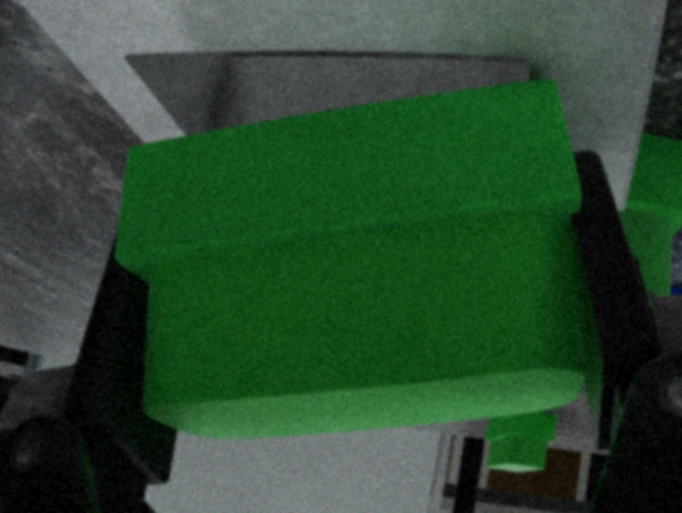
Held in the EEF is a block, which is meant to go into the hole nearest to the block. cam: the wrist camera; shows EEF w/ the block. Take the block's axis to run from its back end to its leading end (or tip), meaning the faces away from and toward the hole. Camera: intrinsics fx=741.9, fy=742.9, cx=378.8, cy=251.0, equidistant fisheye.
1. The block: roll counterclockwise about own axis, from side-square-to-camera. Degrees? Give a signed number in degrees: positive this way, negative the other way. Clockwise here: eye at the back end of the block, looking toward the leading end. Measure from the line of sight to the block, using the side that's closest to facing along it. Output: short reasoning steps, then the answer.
Across its leading end, its midline runs from (167, 194) to (554, 137)
Square to the camera, that would run from (155, 176) to (550, 157)
So it's rolled about 11° counterclockwise
Answer: 11
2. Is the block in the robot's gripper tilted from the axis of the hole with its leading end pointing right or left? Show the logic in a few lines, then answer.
Leading end at (352, 165)
30 mm back along its center line: (362, 351)
If it were straight, that would be at (314, 351)
The difference has a component of 46.0 px right
At about 7.09 px/mm, that's 46.0 / 7.09 = 6.5 mm
Its back end leans asin(6.5 / 30) = 13° that way, so its leading end points left
Answer: left
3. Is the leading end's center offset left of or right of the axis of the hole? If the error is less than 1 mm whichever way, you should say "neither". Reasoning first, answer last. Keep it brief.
Leading end at (352, 165), hole at (332, 110)
Gap along the axis ≈ 10.2 mm
Pushed straight in, it lands at (364, 109)
Its miss has a component of 31.1 px right
Scale that way ≈ 6.12 px/mm
Offset = 31.1 / 6.12 = 5.1 mm
Answer: right
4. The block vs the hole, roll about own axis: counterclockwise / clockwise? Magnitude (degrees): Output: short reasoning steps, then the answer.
Across its leading end, its midline runs from (167, 194) to (554, 137)
Matched to the hole, that would run from (168, 195) to (554, 135)
So it's rolled about 1° clockwise
Answer: clockwise, 1°
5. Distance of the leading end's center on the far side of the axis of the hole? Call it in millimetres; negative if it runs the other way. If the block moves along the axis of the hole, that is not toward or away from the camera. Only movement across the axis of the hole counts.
-2.5
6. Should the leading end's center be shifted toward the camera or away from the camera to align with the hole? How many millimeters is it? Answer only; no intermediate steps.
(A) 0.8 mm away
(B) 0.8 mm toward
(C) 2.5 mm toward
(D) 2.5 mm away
D
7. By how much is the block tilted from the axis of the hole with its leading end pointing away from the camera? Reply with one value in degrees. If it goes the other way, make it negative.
6
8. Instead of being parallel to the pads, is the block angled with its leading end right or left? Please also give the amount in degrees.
0°
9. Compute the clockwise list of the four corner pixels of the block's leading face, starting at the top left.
(124, 147), (557, 76), (552, 185), (203, 233)
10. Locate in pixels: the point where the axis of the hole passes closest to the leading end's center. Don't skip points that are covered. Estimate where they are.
(319, 164)
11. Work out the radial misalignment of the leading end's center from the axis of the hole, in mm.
5.6 mm
